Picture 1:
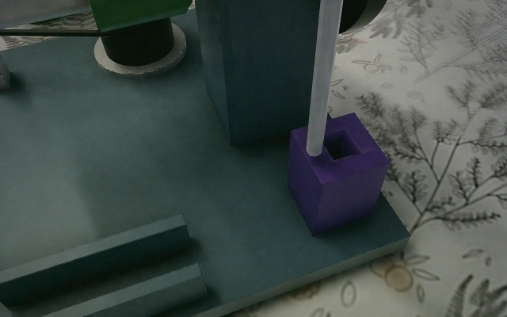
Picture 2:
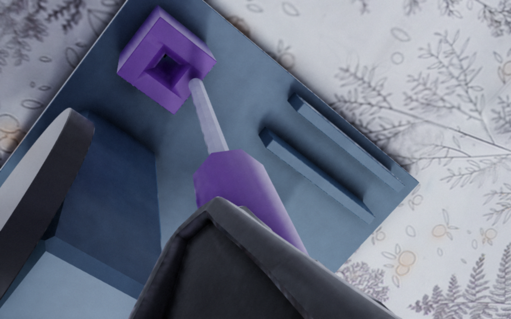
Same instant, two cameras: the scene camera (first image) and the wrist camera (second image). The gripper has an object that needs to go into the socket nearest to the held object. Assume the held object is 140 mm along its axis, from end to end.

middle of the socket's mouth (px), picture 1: (339, 145)
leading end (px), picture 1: (313, 153)
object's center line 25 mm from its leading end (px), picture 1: (320, 99)
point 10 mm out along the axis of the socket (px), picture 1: (343, 126)
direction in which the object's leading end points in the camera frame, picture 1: [0.03, 0.63, 0.77]
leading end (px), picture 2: (195, 83)
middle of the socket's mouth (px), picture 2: (167, 67)
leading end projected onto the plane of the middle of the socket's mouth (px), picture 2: (194, 81)
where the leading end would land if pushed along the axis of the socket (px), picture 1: (313, 158)

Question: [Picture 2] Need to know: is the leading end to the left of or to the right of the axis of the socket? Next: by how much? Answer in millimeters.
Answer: 9.6 mm right

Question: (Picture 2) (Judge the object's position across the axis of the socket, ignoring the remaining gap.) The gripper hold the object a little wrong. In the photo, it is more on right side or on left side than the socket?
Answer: Right side

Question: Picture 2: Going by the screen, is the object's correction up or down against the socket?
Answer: The correction is up on the screen.

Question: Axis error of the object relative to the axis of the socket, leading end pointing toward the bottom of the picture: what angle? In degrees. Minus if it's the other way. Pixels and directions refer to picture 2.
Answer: -1
